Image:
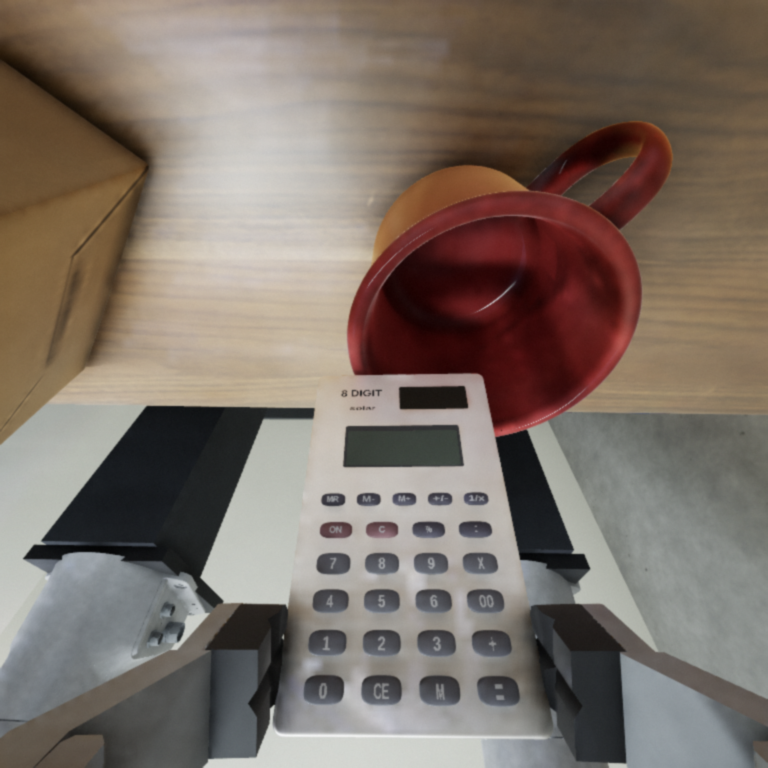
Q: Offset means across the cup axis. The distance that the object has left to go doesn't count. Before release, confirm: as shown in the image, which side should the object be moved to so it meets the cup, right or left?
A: Right

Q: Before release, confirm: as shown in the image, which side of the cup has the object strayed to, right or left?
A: Left

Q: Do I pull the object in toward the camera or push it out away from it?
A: Pull it in toward the camera, 4.0 mm.

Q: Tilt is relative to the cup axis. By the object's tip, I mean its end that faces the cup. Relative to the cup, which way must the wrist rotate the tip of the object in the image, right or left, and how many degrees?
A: Left, 4 degrees

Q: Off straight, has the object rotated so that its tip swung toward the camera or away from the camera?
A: Toward the camera
